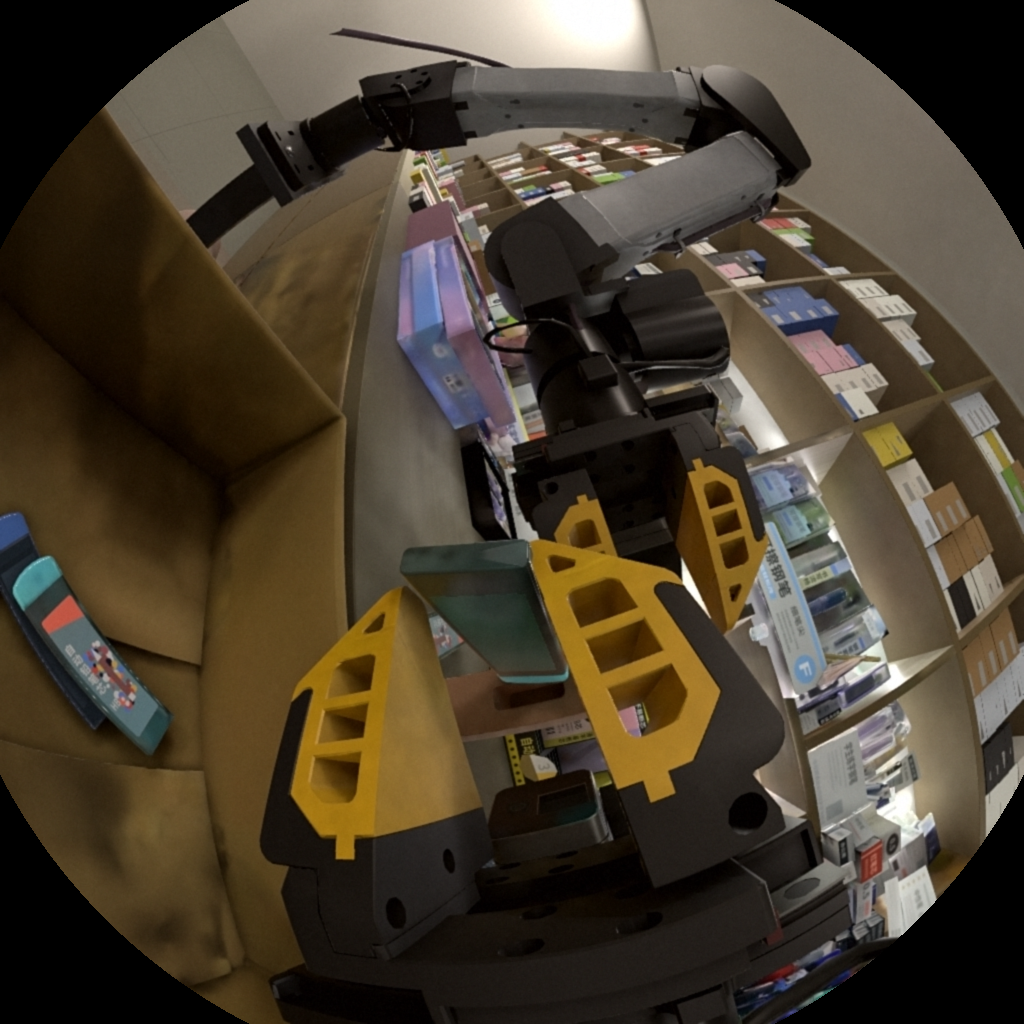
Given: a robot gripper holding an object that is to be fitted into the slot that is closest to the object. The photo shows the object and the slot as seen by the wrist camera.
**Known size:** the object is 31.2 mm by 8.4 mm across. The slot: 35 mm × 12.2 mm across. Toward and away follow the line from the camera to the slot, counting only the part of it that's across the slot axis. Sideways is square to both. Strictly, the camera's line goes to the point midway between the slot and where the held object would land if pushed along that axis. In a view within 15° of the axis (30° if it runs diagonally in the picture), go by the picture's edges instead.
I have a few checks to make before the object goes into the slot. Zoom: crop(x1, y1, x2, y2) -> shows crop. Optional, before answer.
crop(390, 540, 630, 780)
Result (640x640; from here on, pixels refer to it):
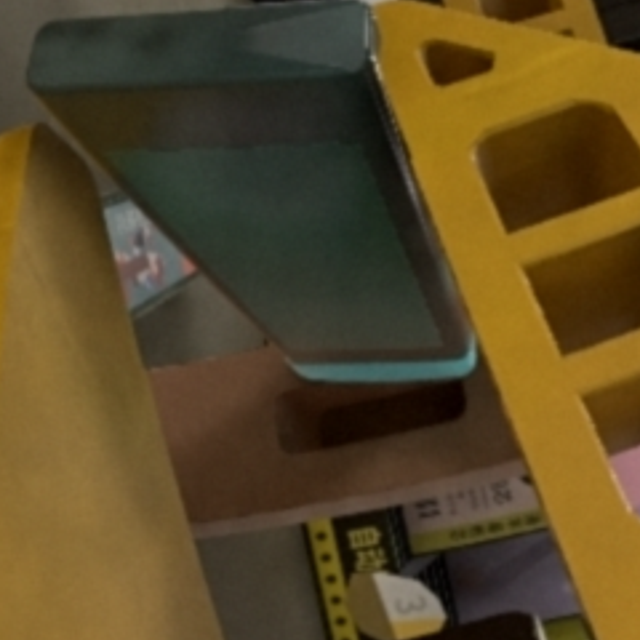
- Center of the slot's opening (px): (367, 406)
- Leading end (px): (389, 360)
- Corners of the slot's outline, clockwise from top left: (270, 394), (455, 351), (470, 416), (280, 457)
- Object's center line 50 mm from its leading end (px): (335, 277)
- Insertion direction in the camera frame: [0.29, 0.52, 0.80]
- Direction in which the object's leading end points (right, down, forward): [0.20, 0.59, 0.78]
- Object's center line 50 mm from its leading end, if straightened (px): (300, 301)
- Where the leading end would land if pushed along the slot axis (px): (392, 361)
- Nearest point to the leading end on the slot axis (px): (365, 405)
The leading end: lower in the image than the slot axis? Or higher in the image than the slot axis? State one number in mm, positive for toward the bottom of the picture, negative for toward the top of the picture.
-9.2
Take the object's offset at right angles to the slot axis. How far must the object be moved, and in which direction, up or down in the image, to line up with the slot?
9.2 mm down
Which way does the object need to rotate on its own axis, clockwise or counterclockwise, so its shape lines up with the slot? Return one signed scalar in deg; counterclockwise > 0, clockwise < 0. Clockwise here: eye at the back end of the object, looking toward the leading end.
11
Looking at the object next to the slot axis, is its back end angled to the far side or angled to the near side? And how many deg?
Near side, 3°
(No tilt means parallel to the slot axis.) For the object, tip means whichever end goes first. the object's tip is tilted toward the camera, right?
no
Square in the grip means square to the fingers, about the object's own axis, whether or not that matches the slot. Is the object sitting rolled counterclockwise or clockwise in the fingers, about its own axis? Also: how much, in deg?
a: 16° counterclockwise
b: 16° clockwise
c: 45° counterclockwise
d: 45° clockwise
b
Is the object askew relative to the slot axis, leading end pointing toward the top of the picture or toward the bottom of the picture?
Down
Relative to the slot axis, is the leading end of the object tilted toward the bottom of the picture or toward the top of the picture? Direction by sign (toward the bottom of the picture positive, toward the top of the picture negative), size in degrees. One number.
6
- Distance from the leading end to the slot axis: 9.2 mm
